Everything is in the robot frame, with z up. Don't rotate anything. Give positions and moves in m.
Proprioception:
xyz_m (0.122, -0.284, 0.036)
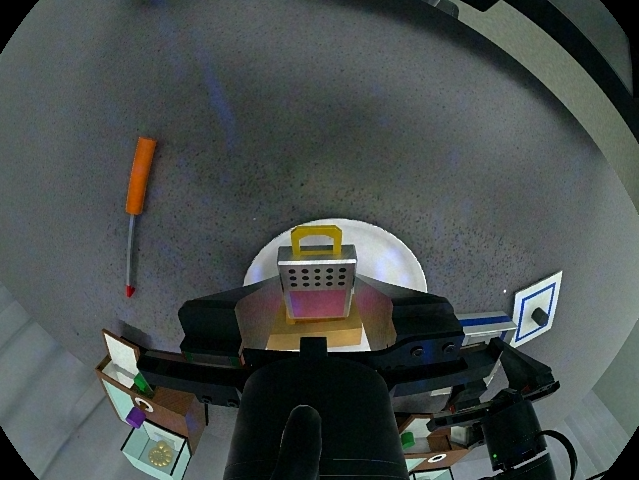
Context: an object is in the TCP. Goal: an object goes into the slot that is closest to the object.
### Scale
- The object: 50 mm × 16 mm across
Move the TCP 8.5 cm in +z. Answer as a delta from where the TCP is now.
(0.000, 0.000, 0.085)
